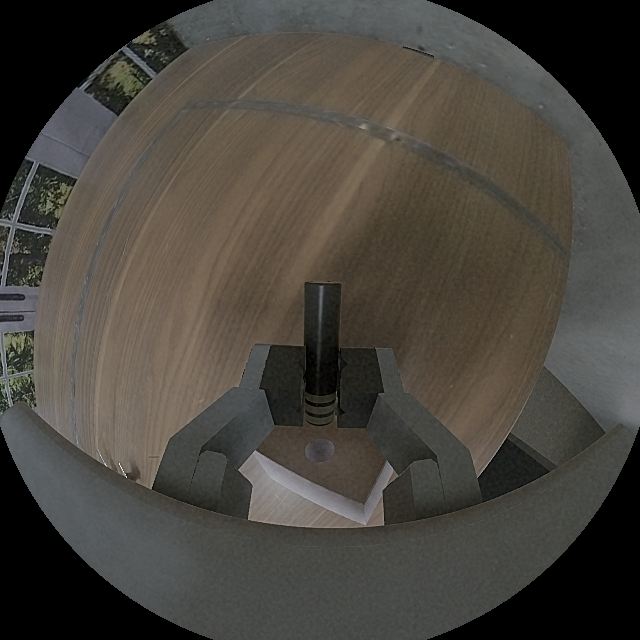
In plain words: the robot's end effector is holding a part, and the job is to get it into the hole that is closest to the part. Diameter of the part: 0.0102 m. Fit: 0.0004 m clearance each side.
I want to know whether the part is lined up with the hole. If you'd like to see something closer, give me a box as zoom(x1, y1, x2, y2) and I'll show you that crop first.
zoom(230, 300, 440, 510)
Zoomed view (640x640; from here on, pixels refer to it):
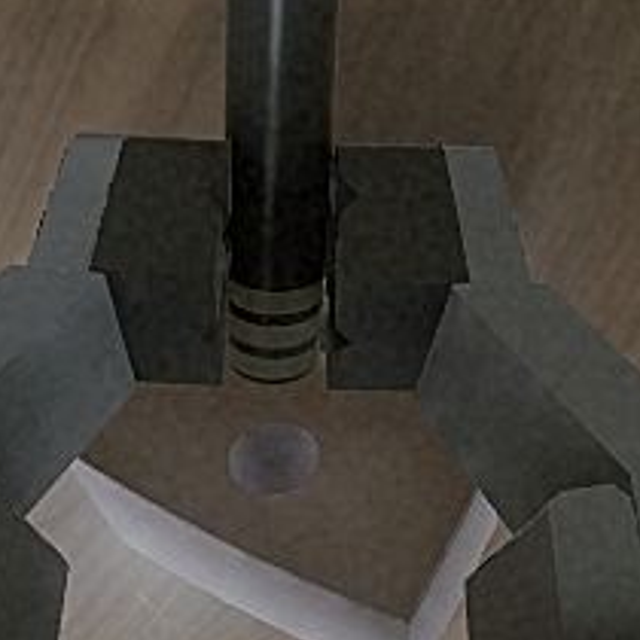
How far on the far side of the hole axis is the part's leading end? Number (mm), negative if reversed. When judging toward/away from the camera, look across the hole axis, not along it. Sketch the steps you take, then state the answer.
Leading end at (271, 364), hole at (273, 457)
Gap along the axis ≈ 15.4 mm
Pushed straight in, it lands at (292, 440)
Its miss has a component of 11.2 px further from the camera
Scale that way ≈ 6.44 px/mm
Offset = 11.2 / 6.44 = 1.7 mm
Answer: 1.7
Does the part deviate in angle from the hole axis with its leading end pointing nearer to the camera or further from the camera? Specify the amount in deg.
Nearer, 9°
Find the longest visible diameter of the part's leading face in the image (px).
94 px
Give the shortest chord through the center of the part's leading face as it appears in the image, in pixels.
56 px
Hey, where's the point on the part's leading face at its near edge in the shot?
(282, 393)
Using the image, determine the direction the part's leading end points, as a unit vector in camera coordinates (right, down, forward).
[-0.03, 0.97, 0.24]
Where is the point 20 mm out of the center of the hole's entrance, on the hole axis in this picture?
(240, 356)
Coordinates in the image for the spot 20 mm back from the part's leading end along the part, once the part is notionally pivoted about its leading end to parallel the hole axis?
(234, 225)
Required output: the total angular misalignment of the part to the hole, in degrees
16°
